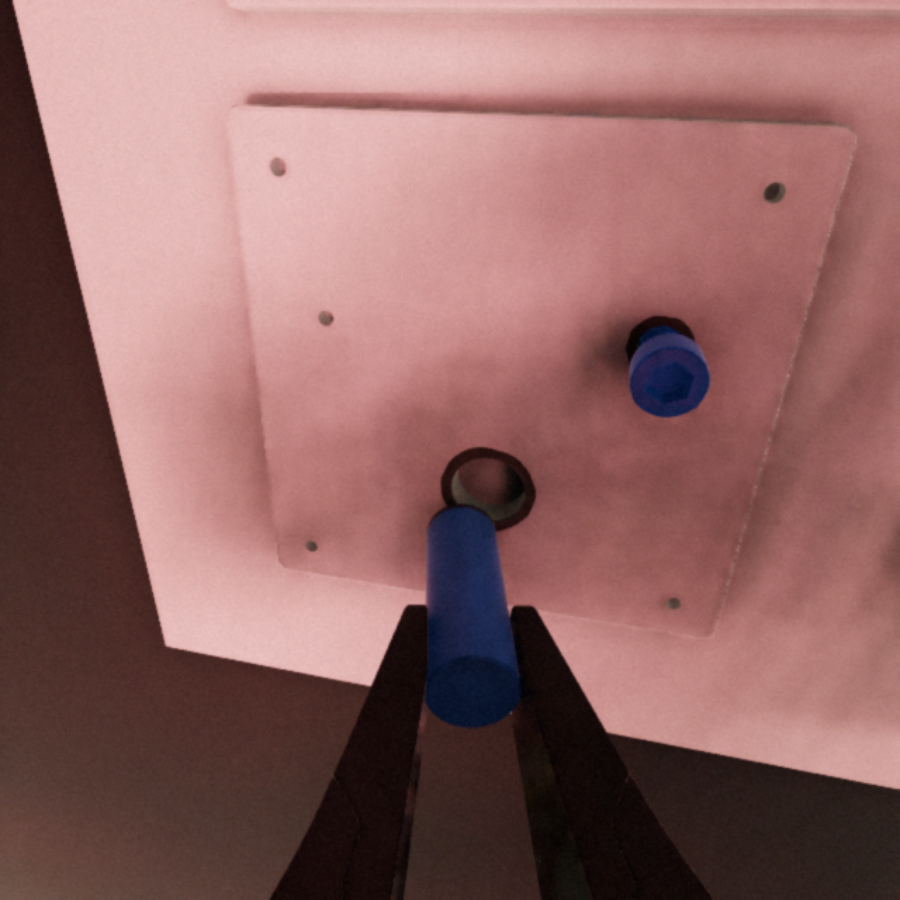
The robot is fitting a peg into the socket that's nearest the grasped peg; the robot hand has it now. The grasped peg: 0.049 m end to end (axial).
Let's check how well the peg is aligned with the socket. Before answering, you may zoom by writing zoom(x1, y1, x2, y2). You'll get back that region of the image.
zoom(250, 410, 580, 740)
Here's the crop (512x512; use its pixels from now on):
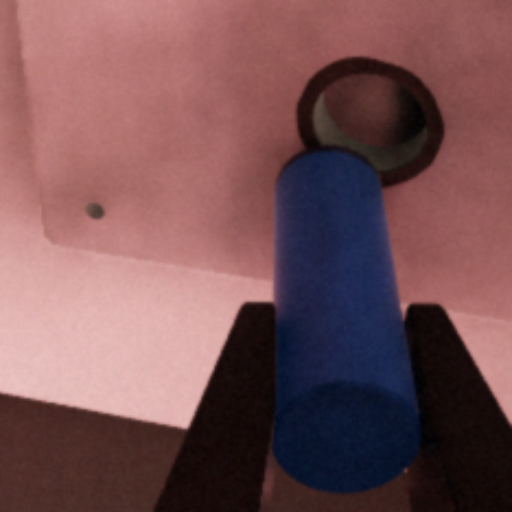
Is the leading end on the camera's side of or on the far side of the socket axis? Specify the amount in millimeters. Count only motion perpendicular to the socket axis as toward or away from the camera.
11 mm to the far side
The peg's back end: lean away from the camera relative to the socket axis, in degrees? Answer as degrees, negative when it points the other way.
-6.0
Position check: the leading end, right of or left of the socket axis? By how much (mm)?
3 mm left
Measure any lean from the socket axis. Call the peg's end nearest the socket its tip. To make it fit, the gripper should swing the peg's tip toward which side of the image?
Right
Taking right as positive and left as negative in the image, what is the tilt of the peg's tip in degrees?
-12.4°
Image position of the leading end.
(327, 189)
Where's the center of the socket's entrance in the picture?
(369, 125)
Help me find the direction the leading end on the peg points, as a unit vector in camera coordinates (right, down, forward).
[-0.02, -0.42, 0.91]
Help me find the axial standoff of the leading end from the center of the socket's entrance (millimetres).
4
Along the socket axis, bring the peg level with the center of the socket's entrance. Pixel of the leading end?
(332, 176)
